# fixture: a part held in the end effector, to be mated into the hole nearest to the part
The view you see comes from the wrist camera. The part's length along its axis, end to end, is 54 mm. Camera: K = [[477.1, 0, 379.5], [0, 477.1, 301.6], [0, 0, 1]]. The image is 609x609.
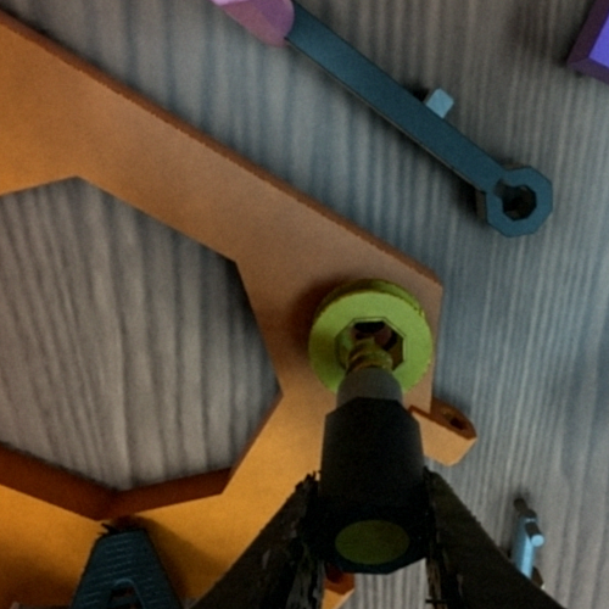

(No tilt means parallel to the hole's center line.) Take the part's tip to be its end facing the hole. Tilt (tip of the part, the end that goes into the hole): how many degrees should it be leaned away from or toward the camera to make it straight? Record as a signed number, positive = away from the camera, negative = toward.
11°
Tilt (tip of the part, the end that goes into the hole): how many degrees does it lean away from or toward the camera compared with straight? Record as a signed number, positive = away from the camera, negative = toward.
-11°
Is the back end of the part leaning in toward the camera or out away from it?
away
